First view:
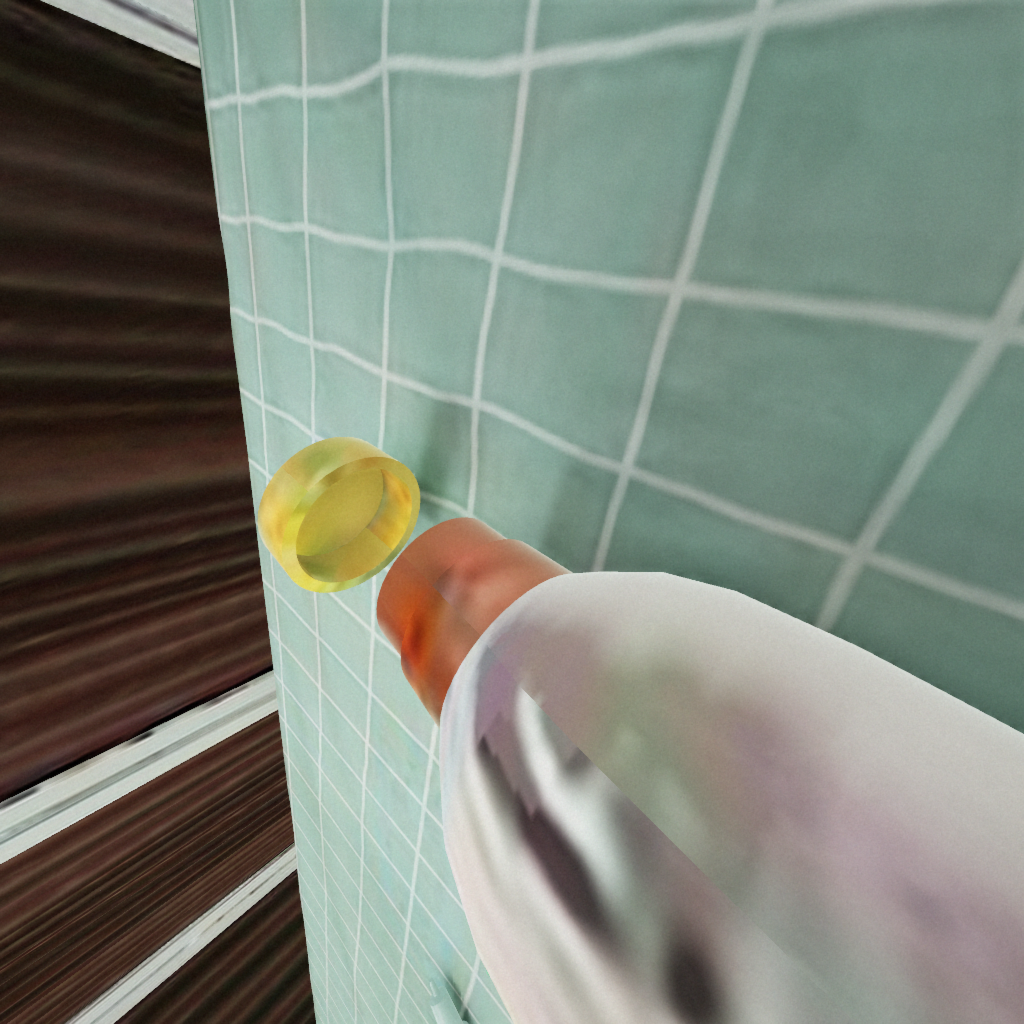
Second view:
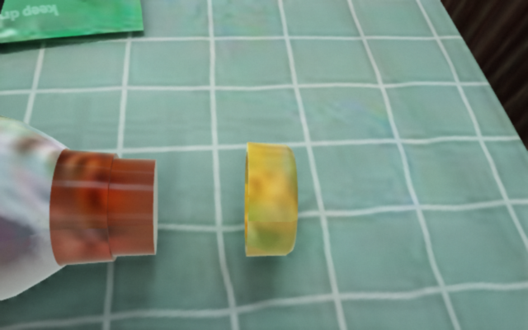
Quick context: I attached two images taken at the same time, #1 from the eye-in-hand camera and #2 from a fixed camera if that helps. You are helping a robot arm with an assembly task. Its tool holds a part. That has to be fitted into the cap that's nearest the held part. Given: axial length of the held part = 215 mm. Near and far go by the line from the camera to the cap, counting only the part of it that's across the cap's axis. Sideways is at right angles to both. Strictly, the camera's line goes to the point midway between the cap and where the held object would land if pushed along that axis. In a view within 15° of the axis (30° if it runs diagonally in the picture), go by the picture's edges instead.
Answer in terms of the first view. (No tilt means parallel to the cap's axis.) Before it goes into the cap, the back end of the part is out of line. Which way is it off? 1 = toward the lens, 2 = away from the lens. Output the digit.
1
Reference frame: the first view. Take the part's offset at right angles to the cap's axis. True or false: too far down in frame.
False
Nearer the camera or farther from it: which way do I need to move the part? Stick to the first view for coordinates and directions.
Farther from it.
